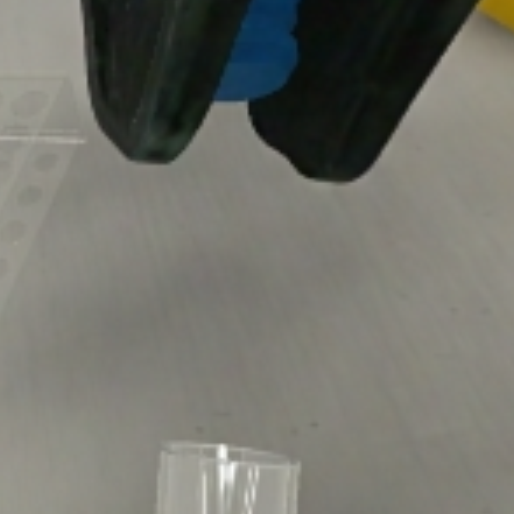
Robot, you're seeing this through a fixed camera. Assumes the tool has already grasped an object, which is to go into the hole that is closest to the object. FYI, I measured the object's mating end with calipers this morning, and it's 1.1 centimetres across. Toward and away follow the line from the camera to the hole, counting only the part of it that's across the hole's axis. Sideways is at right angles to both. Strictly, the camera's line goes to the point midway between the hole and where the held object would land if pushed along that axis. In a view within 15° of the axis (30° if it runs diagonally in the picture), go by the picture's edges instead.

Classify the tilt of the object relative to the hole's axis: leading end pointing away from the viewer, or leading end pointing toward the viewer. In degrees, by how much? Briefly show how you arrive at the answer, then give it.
If it were straight, the object would be seen about 106° from end-on
It's seen about 114° from end-on
Its back end leans 114 - 106 = 8° away from the viewer, so its leading end points toward the viewer
So: 8 degrees toward
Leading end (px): (235, 83)
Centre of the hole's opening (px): (228, 452)
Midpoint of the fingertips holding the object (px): (183, 111)
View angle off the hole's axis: 83 degrees
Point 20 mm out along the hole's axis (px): (244, 238)
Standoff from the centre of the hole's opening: 35.2 mm
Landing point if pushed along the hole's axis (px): (208, 447)
